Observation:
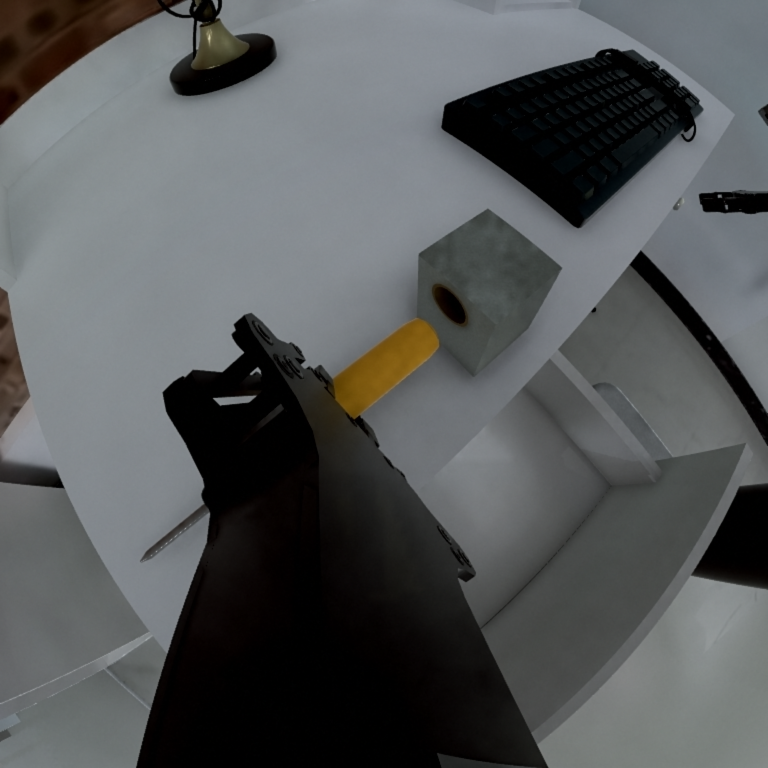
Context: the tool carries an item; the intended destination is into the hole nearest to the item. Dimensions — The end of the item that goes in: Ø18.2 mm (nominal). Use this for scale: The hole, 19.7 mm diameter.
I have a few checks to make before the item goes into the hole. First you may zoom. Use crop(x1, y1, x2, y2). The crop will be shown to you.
crop(320, 270, 560, 510)
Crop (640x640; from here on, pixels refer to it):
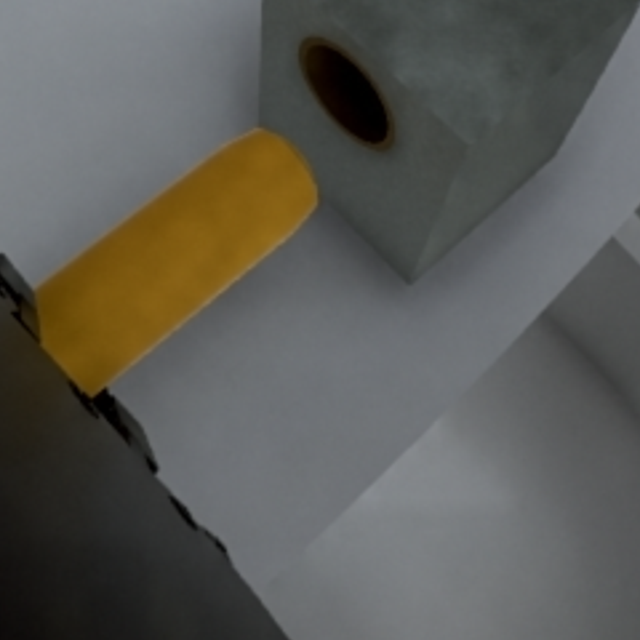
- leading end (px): (293, 161)
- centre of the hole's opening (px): (345, 94)
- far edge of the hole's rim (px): (327, 109)
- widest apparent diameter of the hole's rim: 118 px
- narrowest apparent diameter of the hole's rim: 50 px
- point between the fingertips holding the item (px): (29, 366)
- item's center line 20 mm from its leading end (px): (199, 235)
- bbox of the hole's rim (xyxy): [305, 45, 388, 143]
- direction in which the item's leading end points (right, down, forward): [0.77, -0.61, 0.16]
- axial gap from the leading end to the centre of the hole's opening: 14.6 mm
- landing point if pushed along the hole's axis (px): (357, 111)
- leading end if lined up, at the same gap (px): (281, 144)
